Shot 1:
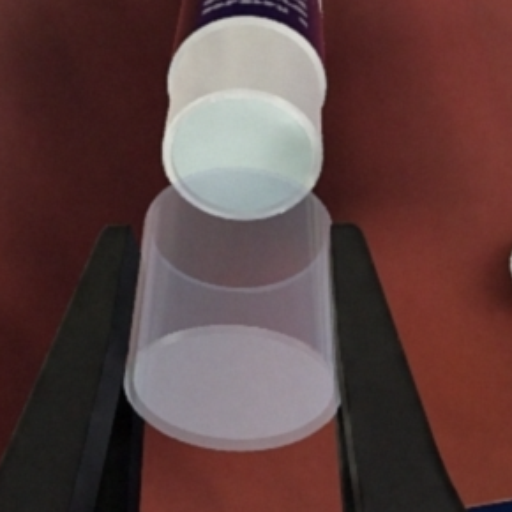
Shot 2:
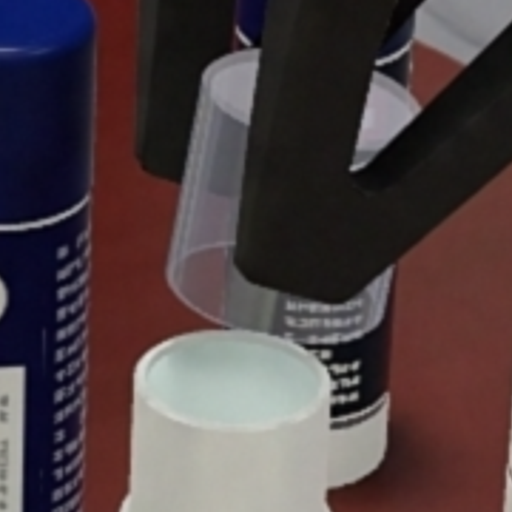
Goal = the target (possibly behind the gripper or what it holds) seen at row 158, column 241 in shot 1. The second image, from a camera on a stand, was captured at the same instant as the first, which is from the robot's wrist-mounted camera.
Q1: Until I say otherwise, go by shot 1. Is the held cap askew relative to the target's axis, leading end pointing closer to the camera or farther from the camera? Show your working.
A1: If it were straight, the held cap would be seen about 40° from end-on
It's seen about 48° from end-on
Its rear end leans 48 - 40 = 8° farther from the camera, so its leading end points closer to the camera
Answer: closer

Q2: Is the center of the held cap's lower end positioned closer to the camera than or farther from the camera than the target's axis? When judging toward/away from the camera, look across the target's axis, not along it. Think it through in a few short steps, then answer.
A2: Shot 1: leading end at [238, 233], target at [241, 158]
Shot 2: leading end at [275, 291], target at [233, 377]
Let g be the gap along the axis, d the offset away from shot 1's camera, and s the offset to the right in shot 1
s ≈ 0.2 mm
In shot 1 it looks 9.9 mm out along the axis: 0.58 g + 0.81 d = 9.9
In shot 2 it looks 10.0 mm out along the axis: 0.86 g + 0.18 d + 0.48 s = 10.0
Solving: g = 10.5 mm, d = 4.7 mm
Answer: farther
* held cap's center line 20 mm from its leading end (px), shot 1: [233, 360]
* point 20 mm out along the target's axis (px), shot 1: [235, 253]
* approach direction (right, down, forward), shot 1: [0.09, -0.53, 0.84]
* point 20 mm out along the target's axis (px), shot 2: [240, 224]
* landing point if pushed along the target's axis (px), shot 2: [271, 371]
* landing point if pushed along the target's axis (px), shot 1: [241, 185]
